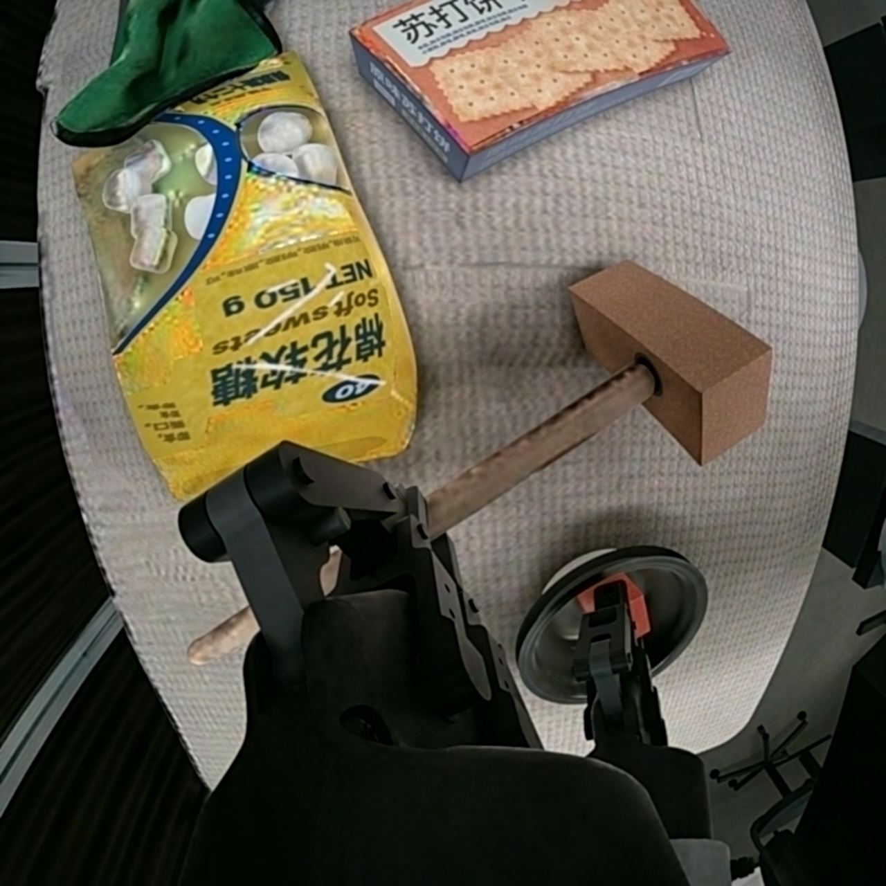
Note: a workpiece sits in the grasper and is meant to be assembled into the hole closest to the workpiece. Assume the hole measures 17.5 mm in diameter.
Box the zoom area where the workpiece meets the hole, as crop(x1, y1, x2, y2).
crop(560, 320, 750, 510)
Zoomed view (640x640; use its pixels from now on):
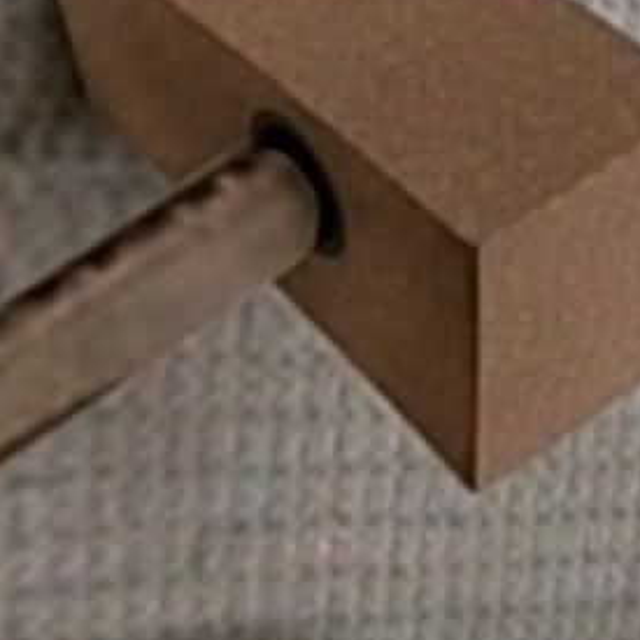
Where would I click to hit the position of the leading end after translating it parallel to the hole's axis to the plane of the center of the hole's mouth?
(296, 185)
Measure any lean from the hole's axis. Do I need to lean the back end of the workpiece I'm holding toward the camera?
No.
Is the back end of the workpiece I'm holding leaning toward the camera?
Yes.
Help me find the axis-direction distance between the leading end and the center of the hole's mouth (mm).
1.2
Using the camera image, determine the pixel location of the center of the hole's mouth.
(297, 184)
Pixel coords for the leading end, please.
(289, 189)
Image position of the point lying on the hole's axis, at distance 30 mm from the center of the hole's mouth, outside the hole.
(108, 289)
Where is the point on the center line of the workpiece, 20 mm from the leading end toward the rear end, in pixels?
(178, 264)
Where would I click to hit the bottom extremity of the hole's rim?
(329, 243)
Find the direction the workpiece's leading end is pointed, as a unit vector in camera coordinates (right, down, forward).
[0.85, -0.53, 0.08]
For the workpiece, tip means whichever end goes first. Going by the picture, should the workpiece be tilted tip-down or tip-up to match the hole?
tip-down
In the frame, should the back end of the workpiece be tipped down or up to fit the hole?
up
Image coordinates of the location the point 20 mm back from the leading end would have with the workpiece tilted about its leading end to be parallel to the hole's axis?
(164, 258)
